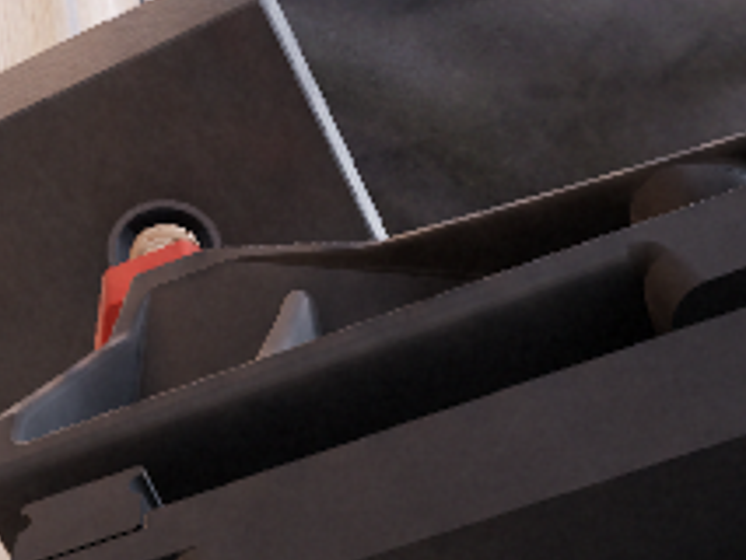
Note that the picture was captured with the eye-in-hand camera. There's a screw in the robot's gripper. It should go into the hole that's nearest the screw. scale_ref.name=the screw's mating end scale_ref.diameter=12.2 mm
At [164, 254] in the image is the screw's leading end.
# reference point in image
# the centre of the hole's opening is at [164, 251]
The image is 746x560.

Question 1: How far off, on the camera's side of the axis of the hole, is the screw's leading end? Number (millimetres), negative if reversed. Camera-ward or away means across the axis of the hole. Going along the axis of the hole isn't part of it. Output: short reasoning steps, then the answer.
Leading end at [164, 254], hole at [164, 251]
Gap along the axis ≈ 6.9 mm
Pushed straight in, it lands at [165, 235]
Its miss has a component of 15.9 px closer to the camera
Scale that way ≈ 4.92 px/mm
Offset = 15.9 / 4.92 = 3.2 mm
Answer: +3.2
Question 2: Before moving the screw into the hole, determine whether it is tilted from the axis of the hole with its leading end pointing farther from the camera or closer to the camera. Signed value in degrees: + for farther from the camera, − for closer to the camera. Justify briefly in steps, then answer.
Leading end at [164, 254]
10 mm back along its center line: [168, 280]
If it were straight, that would be at [163, 283]
The difference has a component of 3.0 px closer to the camera
At about 5.24 px/mm, that's 3.0 / 5.24 = 0.6 mm
Its back end leans asin(0.6 / 10) = 3° that way, so its leading end points farther from the camera
Answer: +3
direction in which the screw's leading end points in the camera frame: [-0.08, -0.40, 0.91]
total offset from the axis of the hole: 3.2 mm
